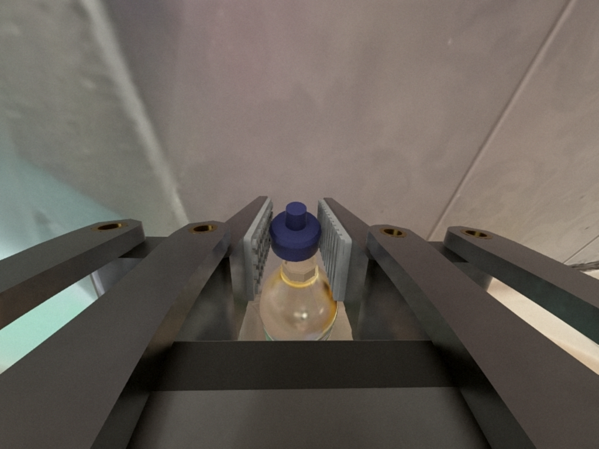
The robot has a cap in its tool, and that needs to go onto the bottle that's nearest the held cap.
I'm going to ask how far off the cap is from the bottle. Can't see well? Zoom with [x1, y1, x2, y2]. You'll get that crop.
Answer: [230, 190, 340, 300]
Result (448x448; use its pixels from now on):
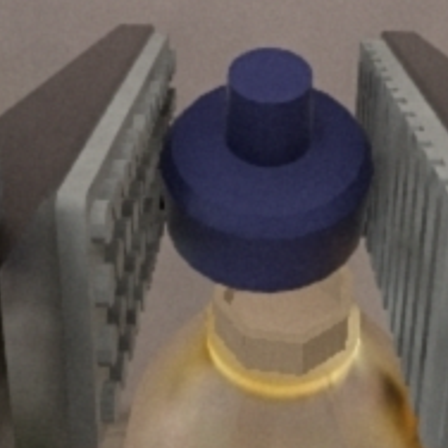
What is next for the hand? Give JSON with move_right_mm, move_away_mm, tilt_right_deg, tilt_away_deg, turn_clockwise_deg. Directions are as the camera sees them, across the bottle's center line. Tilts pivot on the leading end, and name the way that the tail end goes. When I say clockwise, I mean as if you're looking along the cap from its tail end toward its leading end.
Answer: {"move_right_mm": 2.6, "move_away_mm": 0.5, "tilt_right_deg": -1, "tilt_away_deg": 7, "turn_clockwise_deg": 0}
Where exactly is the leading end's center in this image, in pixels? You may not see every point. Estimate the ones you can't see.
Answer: [265, 208]
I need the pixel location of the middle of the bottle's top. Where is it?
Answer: [284, 285]
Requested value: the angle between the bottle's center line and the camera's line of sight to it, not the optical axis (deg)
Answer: 41 deg
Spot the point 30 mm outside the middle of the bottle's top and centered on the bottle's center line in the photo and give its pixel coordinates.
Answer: [288, 107]
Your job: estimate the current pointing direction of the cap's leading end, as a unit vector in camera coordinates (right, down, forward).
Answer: [-0.04, 0.70, 0.71]
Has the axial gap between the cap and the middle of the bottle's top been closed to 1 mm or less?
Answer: No
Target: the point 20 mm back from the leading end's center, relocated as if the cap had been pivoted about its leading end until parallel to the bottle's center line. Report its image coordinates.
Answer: [265, 74]
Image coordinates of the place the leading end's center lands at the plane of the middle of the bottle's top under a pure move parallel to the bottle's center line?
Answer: [265, 288]
